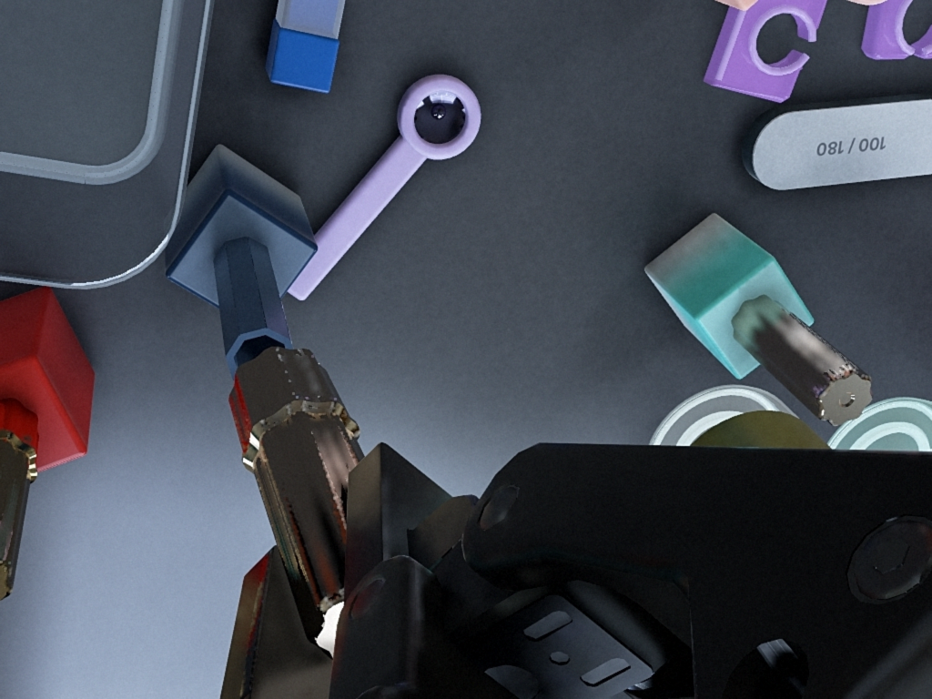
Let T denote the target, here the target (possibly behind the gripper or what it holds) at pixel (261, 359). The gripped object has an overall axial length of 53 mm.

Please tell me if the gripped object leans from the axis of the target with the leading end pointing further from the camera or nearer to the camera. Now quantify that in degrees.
9 degrees nearer
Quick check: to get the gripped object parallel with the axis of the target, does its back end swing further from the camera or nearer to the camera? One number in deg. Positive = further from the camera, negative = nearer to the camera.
-9
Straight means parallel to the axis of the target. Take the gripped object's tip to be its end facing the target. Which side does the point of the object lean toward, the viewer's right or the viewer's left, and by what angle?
The viewer's left, 6°
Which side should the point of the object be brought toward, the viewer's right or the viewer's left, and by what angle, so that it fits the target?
The viewer's right, 6°
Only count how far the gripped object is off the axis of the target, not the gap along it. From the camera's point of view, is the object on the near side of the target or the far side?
The near side.
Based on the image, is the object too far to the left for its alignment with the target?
No
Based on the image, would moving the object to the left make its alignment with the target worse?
No
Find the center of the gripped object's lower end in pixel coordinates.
[279, 387]
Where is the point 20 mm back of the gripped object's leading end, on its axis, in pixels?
[308, 463]
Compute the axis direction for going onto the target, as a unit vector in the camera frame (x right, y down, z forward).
[-0.25, -0.44, 0.86]
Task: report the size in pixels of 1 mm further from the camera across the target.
4.7
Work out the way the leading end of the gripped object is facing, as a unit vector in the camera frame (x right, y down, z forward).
[-0.36, -0.55, 0.75]
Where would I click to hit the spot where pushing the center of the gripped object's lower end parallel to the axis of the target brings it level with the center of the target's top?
[264, 320]
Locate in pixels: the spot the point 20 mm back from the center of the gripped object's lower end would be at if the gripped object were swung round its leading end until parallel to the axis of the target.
[292, 449]
